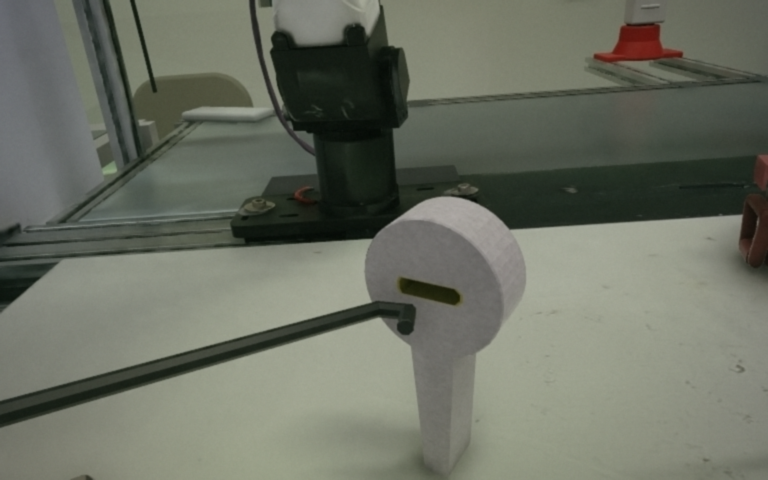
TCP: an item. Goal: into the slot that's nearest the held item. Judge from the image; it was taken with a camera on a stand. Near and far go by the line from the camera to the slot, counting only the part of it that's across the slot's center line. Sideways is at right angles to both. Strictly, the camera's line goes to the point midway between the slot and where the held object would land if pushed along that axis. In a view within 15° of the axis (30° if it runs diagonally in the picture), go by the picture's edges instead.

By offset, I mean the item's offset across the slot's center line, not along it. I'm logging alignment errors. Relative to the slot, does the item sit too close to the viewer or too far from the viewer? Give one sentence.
It sits too close to the viewer.
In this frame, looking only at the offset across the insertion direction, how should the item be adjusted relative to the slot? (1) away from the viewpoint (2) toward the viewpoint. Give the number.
1
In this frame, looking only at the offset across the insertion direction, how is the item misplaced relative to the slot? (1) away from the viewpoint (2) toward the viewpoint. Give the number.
2
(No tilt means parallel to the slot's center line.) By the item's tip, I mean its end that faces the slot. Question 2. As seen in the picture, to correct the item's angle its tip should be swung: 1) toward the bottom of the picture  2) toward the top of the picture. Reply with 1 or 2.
2
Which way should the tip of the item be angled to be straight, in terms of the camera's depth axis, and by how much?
Away from the camera, 2.0°
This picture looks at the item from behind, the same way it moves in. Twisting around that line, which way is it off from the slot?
Counterclockwise.
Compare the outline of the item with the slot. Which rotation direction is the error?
Counterclockwise
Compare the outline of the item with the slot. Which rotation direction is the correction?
Clockwise
